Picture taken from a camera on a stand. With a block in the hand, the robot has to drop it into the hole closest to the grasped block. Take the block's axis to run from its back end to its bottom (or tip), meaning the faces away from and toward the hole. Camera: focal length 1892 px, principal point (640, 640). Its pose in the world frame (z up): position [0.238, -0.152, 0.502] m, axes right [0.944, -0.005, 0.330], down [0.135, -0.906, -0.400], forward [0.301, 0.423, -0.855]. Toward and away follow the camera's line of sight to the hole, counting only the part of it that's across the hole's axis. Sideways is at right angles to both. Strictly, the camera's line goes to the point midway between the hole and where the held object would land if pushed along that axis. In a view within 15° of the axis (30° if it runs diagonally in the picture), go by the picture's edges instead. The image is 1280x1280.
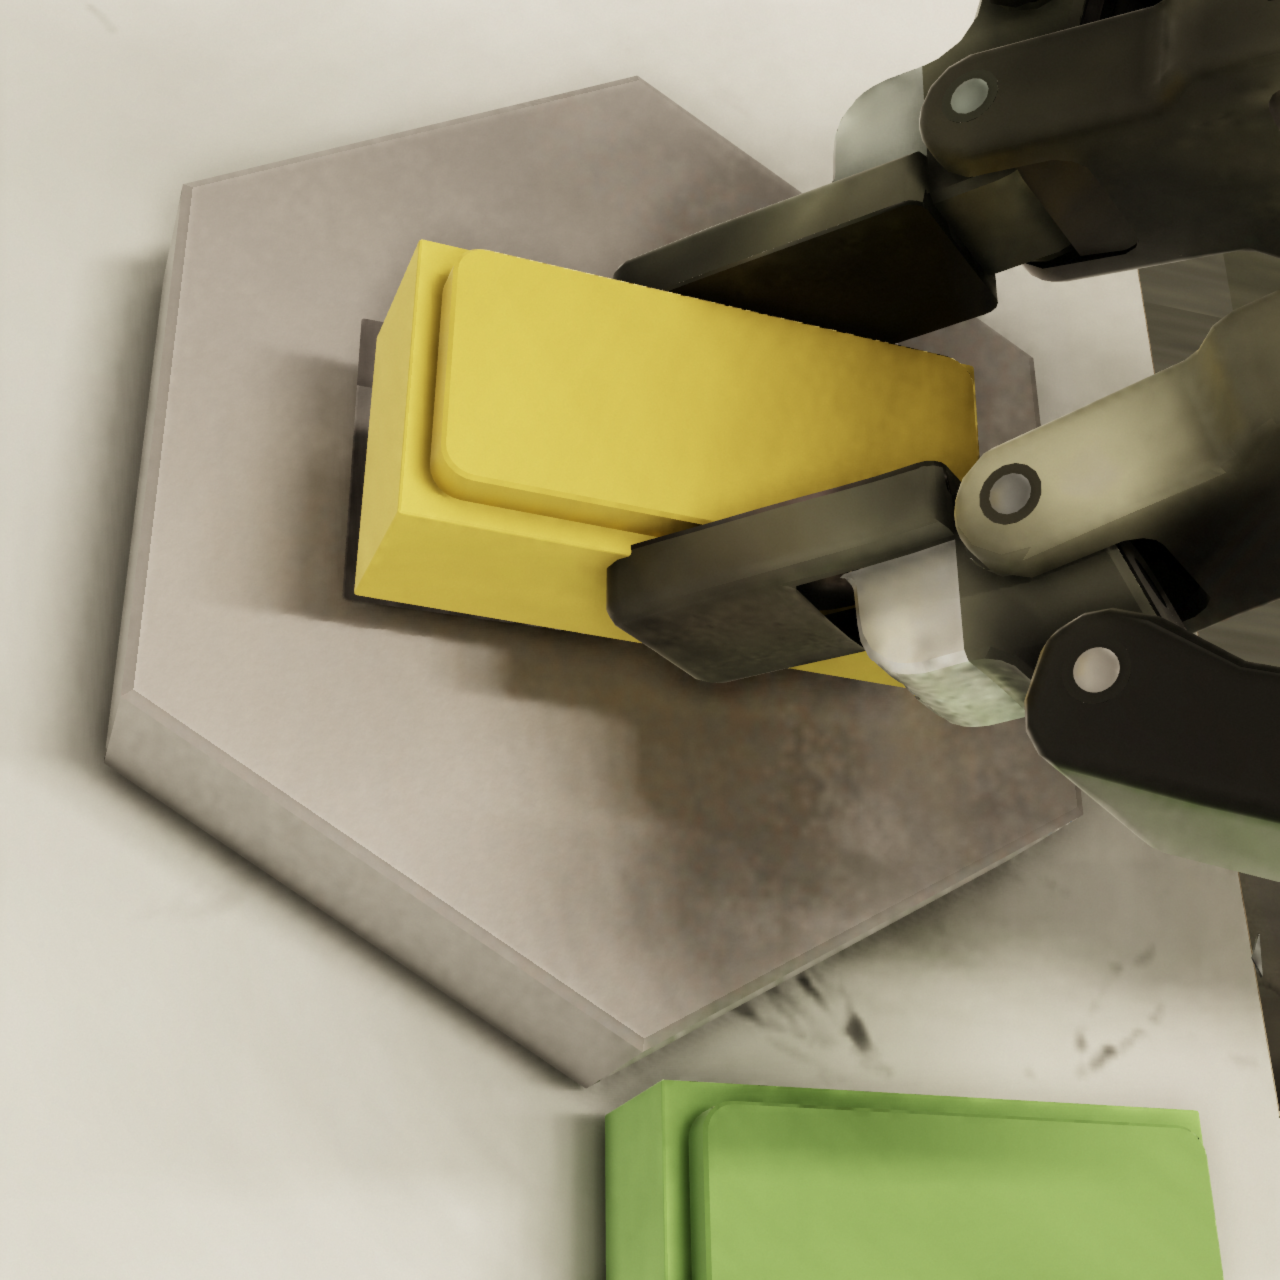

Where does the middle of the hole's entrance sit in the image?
(641, 501)
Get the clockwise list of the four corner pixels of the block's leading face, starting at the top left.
(376, 336), (895, 446), (906, 688), (353, 595)
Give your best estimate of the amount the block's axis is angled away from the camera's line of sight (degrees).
34.2°
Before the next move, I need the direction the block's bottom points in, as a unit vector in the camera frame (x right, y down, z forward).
[-0.35, 0.39, 0.86]
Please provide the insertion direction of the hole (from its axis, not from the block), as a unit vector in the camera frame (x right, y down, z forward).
[-0.33, 0.40, 0.85]
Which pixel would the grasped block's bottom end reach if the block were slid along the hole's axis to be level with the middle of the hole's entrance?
(625, 542)
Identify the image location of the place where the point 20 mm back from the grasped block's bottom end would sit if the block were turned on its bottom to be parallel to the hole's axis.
(709, 426)
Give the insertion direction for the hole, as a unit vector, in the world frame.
[0.00, 0.00, -1.00]
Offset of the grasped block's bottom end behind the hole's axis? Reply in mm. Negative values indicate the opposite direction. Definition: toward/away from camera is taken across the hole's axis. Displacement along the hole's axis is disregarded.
-6.0
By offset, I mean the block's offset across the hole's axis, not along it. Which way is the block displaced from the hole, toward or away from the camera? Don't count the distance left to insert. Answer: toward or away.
toward
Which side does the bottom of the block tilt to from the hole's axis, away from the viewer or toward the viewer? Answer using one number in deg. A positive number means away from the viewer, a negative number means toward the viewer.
0.1
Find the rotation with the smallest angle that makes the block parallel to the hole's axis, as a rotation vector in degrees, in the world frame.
[-1, -1, 0]
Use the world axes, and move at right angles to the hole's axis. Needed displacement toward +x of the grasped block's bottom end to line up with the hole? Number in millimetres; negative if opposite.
2.0
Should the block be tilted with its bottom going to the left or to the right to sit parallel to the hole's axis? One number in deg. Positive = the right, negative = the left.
1.2
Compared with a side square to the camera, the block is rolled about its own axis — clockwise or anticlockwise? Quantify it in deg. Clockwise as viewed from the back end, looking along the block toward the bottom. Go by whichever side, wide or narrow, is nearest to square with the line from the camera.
anticlockwise, 32.1°
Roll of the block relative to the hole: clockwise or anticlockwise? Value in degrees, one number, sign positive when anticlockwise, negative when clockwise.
-1.1
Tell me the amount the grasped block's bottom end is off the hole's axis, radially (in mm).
6.1 mm
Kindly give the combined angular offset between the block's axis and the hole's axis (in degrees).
1.2°
